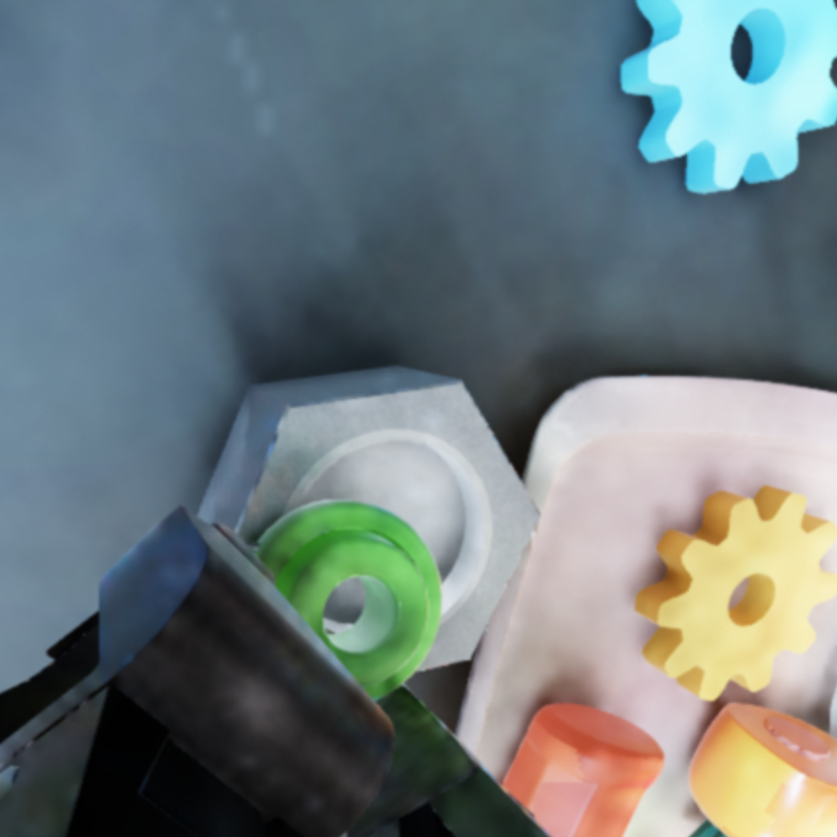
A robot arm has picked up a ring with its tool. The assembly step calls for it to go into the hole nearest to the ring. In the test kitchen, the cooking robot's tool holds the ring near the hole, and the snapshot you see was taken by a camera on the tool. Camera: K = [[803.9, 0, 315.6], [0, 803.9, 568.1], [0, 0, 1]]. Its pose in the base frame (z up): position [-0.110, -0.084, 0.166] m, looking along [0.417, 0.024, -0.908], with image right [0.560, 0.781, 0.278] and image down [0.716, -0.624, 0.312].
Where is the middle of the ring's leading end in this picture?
[332, 600]
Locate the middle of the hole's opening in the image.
[387, 544]
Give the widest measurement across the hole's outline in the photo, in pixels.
213
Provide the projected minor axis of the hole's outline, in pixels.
187
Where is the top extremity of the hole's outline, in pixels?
[391, 437]
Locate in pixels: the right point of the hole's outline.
[484, 535]
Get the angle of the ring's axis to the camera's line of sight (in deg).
22
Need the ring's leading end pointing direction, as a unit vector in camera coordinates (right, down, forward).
[-0.32, -0.14, 0.94]
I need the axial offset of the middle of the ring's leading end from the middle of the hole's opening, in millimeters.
8.6
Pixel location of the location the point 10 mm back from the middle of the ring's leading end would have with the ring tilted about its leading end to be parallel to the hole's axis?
[351, 622]
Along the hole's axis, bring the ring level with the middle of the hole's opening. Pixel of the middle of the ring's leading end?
[318, 584]
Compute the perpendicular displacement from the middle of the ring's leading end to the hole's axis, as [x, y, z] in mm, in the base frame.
[2.5, 14.5, 0.0]
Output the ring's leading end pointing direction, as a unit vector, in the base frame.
[0.11, -0.14, -0.98]
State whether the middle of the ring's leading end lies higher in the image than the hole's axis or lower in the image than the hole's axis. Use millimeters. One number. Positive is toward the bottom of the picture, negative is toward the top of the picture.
6.4
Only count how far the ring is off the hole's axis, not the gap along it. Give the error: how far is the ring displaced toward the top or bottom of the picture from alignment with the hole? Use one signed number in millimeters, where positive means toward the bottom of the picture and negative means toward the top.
+6.4 mm
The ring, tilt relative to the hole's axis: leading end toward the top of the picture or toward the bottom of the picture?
Down
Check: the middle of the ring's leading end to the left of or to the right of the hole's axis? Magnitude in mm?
13.2 mm left
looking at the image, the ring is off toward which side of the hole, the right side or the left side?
the left side
